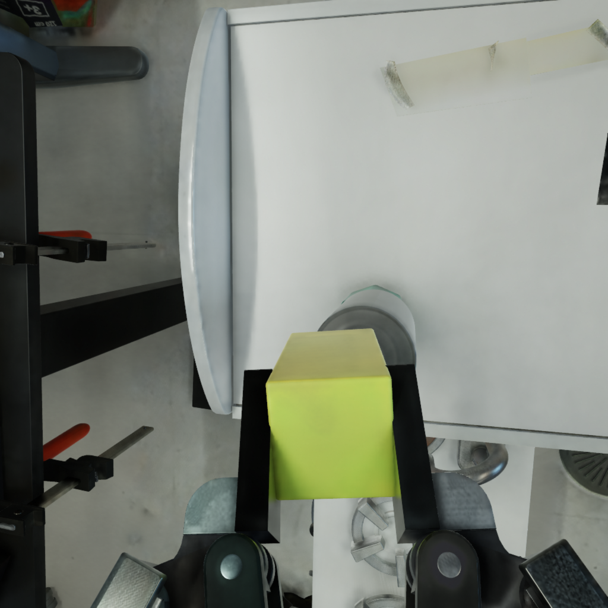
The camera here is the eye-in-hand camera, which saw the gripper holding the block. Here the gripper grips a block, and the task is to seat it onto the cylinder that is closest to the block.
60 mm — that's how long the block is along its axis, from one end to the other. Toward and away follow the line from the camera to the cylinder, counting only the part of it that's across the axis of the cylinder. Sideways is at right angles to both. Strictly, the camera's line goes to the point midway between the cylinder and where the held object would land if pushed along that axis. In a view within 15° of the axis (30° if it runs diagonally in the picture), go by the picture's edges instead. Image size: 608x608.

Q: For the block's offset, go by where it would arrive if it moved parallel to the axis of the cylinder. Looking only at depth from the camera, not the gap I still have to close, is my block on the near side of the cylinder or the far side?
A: It's on the near side.
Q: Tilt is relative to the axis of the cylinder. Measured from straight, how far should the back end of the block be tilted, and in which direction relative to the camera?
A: 4.0°, away from the camera
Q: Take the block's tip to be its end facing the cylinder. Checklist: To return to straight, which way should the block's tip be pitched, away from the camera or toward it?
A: The tip should be pitched 4.0° toward the camera.
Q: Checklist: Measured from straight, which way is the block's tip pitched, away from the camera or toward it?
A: The tip is pitched 4.0° away from the camera.
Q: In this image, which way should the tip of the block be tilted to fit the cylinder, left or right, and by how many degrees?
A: Right, 7.2 degrees
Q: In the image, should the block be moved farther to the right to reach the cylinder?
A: Yes
